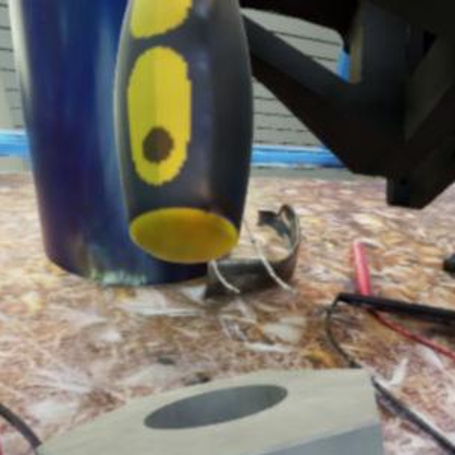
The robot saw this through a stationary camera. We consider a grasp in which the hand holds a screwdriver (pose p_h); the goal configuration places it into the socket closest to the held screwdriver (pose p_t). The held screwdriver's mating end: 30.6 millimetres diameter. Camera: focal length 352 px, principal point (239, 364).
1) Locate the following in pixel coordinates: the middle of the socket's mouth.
(216, 403)
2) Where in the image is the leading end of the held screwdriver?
(185, 251)
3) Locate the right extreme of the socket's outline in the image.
(286, 388)
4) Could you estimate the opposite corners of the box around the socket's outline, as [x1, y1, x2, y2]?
[143, 384, 288, 429]
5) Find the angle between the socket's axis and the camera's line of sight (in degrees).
77
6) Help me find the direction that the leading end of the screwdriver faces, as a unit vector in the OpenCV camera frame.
[0.01, 0.99, -0.11]
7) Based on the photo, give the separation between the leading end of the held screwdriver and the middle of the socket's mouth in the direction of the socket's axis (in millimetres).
35.0
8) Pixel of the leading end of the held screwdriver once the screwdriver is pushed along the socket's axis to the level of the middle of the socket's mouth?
(215, 400)
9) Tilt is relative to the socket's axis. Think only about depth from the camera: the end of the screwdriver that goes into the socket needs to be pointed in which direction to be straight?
Away from the camera
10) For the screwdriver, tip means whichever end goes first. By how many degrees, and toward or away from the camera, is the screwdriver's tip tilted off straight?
13 degrees, toward the camera.
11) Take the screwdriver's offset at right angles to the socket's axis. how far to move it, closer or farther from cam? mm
closer, 3.6 mm
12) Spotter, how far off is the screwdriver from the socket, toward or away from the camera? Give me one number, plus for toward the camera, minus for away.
-3.6 mm
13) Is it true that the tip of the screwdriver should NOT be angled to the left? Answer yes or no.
yes
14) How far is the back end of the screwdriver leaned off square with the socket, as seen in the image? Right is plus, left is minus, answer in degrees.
11°
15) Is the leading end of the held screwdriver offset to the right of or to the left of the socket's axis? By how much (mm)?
0.0 mm
